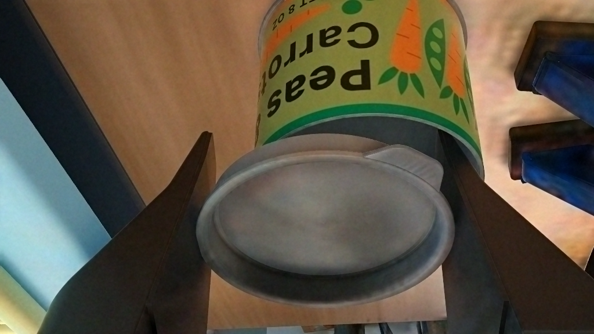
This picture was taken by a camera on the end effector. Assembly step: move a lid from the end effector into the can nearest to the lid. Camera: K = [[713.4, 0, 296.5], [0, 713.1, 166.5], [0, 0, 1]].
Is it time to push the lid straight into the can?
Not yet. Swing the lid's rear end 6° away from the camera, pivoting on its leading end. Shift the lid 11.5 mm right and 5.1 mm away from the camera. Then push it straight in.
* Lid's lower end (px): [324, 211]
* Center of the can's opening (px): [366, 187]
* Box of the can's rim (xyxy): [257, 117, 480, 241]
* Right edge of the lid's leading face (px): [438, 208]
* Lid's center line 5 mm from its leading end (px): [324, 227]
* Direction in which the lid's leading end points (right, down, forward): [0.01, -0.75, 0.66]
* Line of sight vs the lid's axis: 52°
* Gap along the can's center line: 11.0 mm
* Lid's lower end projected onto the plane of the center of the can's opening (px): [324, 177]
